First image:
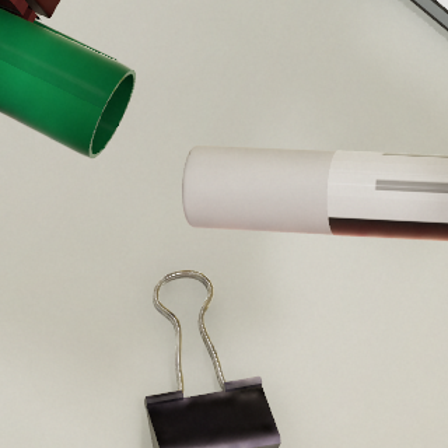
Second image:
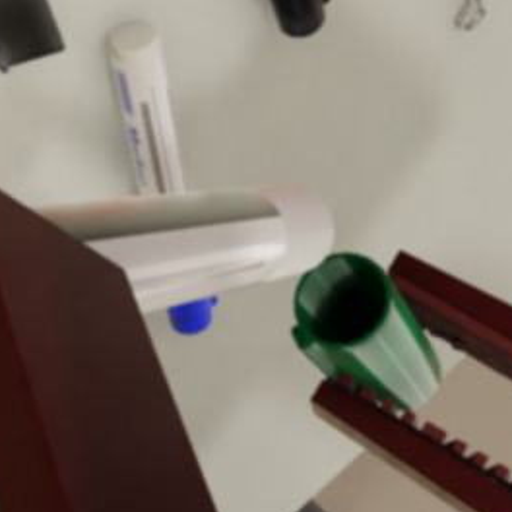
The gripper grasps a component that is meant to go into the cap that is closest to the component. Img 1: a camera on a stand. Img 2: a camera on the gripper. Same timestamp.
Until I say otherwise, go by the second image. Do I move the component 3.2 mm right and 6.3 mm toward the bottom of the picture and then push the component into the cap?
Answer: No. Tilt the component's tail end 2° right and 23° toward the top of the picture, pivoting on its leading end. Then make that move, and guide it straight in.
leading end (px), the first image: (191, 186)
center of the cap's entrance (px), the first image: (112, 114)
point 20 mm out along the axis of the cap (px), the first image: (222, 167)
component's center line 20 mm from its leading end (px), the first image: (312, 191)
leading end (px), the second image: (293, 229)
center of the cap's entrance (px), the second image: (341, 300)
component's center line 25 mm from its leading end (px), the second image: (236, 238)
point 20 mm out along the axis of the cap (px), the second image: (305, 257)
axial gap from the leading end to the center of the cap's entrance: 15.8 mm
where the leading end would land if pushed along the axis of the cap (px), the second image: (321, 264)
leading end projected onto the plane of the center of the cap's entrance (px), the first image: (105, 144)
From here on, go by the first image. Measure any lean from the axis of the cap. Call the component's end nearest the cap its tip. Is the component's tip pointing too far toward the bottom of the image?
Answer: Yes
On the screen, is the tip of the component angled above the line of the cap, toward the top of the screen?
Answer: No
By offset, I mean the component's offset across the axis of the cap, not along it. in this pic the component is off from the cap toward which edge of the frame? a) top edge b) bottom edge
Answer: b
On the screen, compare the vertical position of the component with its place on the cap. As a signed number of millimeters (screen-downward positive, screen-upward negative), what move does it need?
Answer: -4.8 mm
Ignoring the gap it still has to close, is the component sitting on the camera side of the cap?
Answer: No
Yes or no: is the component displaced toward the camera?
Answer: No
